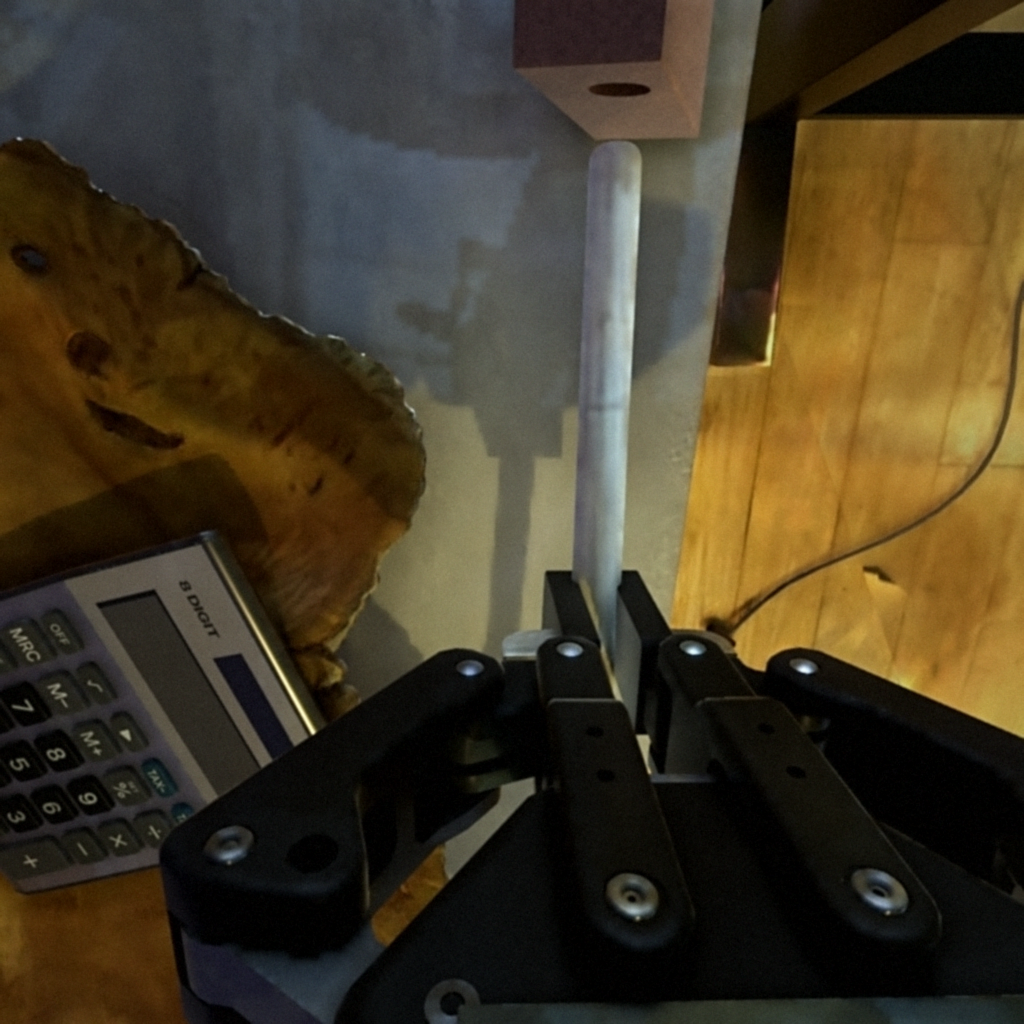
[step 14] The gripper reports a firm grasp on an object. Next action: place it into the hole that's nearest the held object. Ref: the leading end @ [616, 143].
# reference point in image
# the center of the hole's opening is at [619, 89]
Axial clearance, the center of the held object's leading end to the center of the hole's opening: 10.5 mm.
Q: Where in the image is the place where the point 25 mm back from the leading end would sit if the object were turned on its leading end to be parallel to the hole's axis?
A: [606, 267]
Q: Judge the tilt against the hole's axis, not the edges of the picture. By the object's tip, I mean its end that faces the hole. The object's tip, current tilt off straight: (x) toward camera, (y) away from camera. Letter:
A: y
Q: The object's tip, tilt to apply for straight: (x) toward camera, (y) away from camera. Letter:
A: x
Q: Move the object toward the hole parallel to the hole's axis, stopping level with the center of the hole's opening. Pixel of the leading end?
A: [620, 87]
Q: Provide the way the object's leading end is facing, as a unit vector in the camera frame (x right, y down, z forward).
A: [0.02, -0.99, -0.15]
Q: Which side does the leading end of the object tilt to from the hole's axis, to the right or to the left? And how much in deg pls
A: 2.6 degrees left
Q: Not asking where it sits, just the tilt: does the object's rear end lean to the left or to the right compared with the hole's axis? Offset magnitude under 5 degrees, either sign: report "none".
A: none
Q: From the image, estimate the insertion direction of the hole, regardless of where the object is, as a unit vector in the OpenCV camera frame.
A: [0.05, -0.95, -0.31]
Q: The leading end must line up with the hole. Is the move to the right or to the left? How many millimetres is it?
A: 0 mm
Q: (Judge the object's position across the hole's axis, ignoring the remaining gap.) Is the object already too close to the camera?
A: Yes
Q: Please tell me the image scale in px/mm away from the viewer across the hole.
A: 1.3
